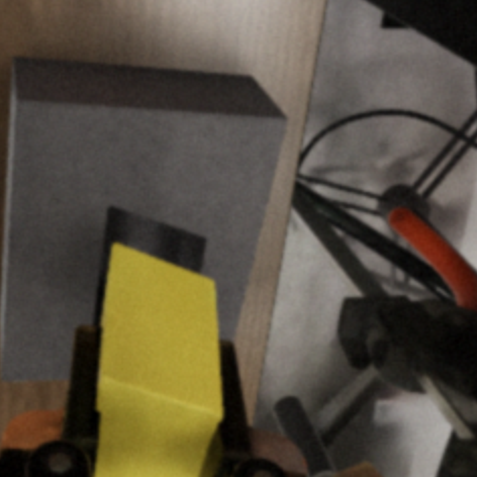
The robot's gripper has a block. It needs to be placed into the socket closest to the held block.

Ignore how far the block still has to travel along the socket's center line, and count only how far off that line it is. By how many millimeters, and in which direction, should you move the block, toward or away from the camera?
6 mm away from the camera
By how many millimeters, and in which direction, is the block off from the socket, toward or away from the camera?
6 mm toward the camera
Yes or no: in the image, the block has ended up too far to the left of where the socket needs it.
Yes
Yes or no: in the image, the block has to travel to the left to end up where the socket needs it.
No
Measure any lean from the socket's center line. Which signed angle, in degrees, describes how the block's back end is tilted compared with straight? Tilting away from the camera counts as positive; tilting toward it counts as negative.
+7.0°
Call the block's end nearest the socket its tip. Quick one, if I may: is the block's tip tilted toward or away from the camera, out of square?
Toward
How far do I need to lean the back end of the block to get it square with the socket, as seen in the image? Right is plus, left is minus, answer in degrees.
13.2°
